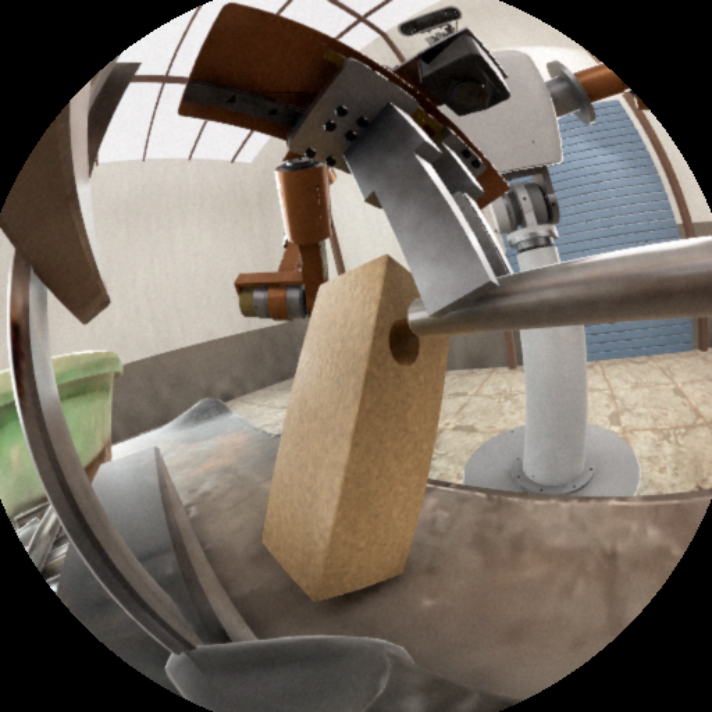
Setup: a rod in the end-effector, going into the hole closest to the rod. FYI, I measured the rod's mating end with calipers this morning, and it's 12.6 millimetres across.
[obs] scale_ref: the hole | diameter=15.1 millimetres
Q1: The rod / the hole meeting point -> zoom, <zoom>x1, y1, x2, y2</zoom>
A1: <zoom>240, 170, 580, 510</zoom>
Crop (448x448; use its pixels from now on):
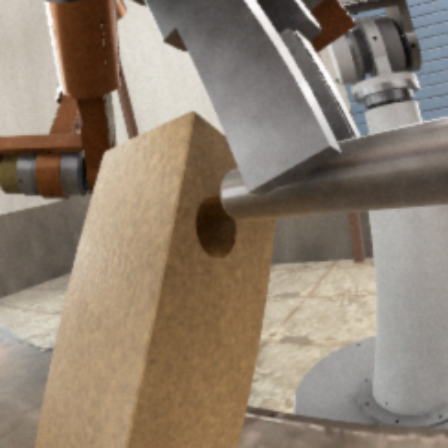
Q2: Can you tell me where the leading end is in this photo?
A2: (232, 197)
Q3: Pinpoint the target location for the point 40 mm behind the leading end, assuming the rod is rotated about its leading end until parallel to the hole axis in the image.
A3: (425, 164)
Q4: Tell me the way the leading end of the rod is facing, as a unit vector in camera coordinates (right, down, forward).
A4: [-0.64, 0.06, 0.77]
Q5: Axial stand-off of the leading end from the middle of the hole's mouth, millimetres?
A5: 8.3 mm
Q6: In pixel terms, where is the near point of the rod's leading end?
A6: (216, 198)
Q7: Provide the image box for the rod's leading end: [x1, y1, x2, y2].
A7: [216, 171, 247, 222]
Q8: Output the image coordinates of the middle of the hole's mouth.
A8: (217, 226)
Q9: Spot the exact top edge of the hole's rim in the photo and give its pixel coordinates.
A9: (212, 194)
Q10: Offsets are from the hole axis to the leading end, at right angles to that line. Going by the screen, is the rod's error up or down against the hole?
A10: The error is up on the screen.
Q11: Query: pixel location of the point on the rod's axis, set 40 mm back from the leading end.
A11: (425, 164)
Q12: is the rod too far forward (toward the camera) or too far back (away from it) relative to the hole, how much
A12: too far forward, 3.6 mm
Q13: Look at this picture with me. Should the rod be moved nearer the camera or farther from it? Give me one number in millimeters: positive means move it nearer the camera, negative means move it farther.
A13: -3.6 mm
